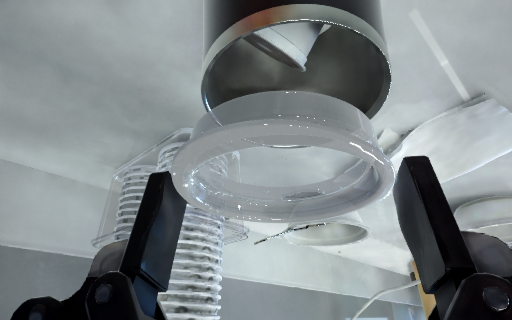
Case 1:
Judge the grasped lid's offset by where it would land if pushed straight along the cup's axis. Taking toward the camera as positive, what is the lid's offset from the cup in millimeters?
-2 mm

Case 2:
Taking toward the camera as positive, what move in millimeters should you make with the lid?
2 mm

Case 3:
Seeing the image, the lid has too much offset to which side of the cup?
The left

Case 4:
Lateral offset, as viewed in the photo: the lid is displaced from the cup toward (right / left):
Left
